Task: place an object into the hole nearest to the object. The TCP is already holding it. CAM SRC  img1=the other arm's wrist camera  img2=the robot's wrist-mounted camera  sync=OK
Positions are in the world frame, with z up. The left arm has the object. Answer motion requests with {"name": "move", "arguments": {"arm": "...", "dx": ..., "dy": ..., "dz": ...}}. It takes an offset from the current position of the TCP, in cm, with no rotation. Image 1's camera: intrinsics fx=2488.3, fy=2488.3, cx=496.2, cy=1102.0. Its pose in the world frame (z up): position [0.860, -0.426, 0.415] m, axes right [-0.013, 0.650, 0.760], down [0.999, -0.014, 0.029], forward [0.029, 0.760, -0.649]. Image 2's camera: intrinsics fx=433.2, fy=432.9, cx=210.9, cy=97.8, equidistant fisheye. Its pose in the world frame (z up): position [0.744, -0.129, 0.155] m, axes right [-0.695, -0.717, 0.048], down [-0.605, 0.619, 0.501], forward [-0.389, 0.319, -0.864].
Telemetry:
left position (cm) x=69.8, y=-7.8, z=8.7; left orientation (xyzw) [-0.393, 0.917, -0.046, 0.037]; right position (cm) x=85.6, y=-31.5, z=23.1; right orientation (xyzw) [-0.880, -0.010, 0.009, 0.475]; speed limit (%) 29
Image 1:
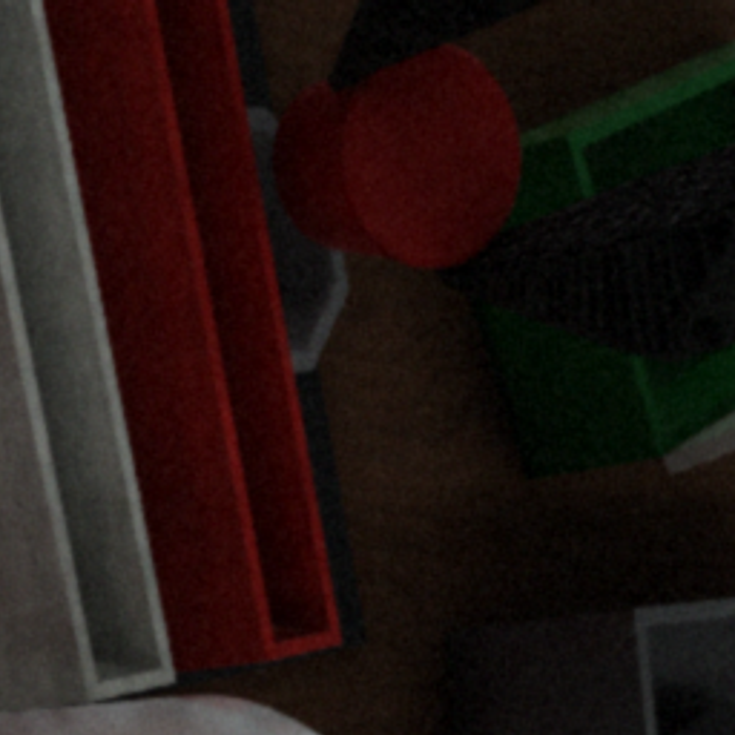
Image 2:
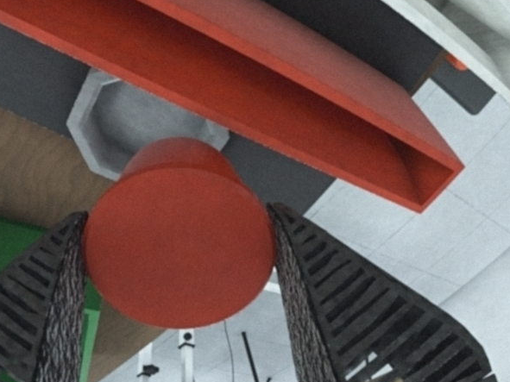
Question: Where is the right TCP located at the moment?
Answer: x=85.6, y=-31.5, z=23.1

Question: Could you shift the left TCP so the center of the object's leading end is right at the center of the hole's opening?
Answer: {"name": "move", "arguments": {"arm": "left", "dx": 0.5, "dy": 1.2, "dz": -3.8}}
